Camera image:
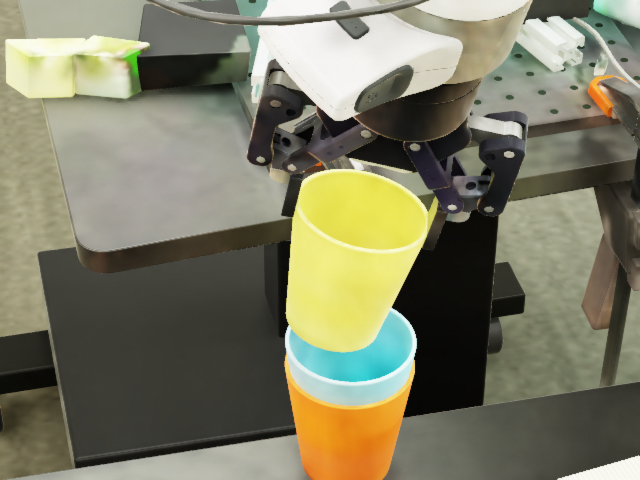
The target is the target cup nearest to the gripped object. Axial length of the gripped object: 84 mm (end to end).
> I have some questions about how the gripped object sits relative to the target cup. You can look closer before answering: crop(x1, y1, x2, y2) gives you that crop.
crop(170, 160, 440, 430)
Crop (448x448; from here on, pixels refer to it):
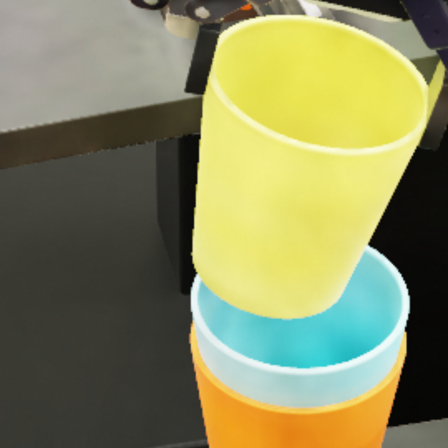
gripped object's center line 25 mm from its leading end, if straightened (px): (269, 216)
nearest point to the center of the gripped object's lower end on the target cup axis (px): (301, 267)
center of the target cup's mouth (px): (299, 297)
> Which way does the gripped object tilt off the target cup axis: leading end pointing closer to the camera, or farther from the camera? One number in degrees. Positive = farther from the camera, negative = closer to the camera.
-3
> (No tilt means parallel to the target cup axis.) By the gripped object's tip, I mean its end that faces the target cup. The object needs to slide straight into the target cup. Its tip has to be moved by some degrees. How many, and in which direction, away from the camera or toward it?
3 degrees, away from the camera.
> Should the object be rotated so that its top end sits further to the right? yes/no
no
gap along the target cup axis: 14.6 mm
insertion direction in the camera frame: [-0.02, 0.78, 0.62]
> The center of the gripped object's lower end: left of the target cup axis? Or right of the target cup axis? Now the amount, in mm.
11.8 mm left
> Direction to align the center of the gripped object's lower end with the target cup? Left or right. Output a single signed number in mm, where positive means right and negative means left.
11.8
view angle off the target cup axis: 49°
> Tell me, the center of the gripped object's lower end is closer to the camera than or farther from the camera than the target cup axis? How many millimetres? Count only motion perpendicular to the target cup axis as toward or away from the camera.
2.2 mm closer
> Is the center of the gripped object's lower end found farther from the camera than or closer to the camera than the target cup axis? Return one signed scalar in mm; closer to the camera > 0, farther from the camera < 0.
2.2
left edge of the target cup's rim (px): (196, 294)
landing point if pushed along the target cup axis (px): (267, 300)
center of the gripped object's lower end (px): (267, 270)
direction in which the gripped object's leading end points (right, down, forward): [-0.21, 0.79, 0.57]
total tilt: 11°
